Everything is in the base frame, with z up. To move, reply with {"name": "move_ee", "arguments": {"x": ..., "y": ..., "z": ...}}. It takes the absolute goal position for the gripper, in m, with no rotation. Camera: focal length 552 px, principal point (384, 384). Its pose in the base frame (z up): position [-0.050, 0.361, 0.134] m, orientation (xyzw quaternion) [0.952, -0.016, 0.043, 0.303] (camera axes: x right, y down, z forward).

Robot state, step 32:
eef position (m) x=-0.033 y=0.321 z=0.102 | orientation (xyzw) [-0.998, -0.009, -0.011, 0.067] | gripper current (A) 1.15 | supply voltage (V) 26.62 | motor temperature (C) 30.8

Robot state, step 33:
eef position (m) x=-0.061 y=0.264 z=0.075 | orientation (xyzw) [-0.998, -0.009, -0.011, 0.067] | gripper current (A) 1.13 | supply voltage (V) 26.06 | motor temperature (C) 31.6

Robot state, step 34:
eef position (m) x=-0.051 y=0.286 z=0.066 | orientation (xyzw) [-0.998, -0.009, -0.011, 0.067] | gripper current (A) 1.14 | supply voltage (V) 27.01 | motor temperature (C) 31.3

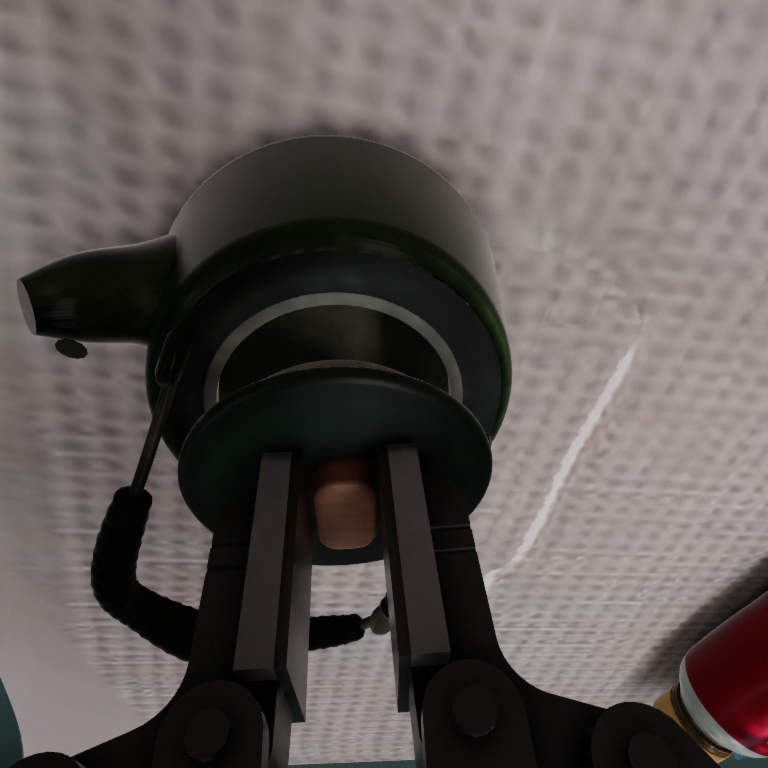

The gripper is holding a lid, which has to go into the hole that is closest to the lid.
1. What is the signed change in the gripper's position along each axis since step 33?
x=0.010 y=0.022 z=-0.009
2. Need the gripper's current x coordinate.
-0.051 m
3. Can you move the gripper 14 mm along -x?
{"name": "move_ee", "arguments": {"x": -0.065, "y": 0.286, "z": 0.066}}
